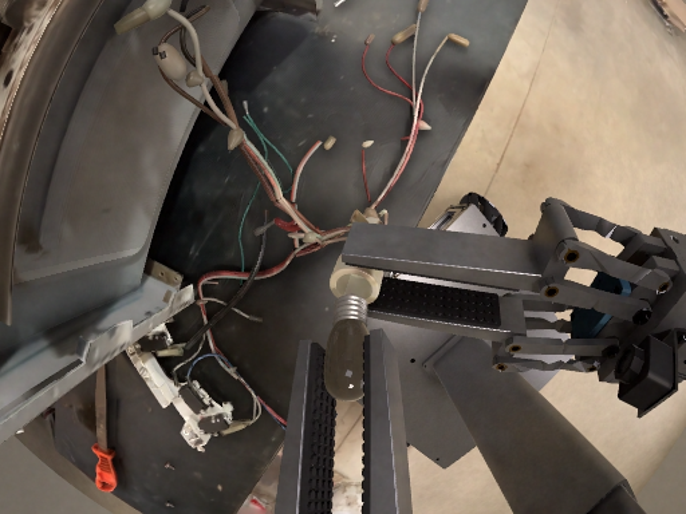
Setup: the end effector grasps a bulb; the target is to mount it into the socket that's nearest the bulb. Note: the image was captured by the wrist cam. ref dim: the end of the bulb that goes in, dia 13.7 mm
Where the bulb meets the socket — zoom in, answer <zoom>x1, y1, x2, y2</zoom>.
<zoom>270, 250, 440, 420</zoom>
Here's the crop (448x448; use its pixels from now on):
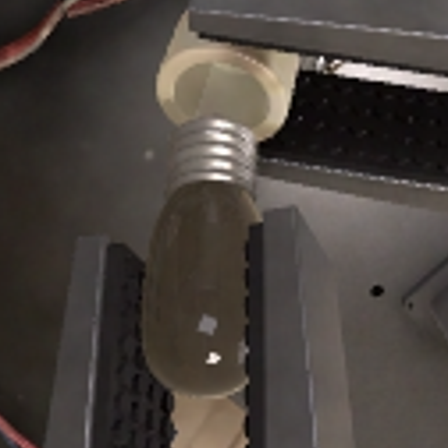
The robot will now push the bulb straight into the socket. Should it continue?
No. Swing the bulb's back end 12° left and 5° closer to the camera, pivoting on its leading end. Shift the bulb 1.9 mm closer to the camera. Then push it straight in.
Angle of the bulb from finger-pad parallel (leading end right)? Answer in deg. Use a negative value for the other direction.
0
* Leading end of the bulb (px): [213, 118]
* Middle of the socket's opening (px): [220, 100]
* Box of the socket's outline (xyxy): [173, 63, 267, 134]
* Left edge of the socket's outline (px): [174, 86]
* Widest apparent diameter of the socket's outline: 97 px
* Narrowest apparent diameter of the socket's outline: 68 px
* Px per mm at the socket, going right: 6.3
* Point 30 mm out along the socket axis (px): [172, 248]
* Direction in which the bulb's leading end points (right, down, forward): [0.05, -0.71, 0.70]
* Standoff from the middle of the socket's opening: 2.4 mm
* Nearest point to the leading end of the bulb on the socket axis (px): [217, 111]
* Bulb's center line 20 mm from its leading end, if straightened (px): [183, 214]
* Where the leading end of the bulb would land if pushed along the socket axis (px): [217, 108]
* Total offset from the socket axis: 1.9 mm
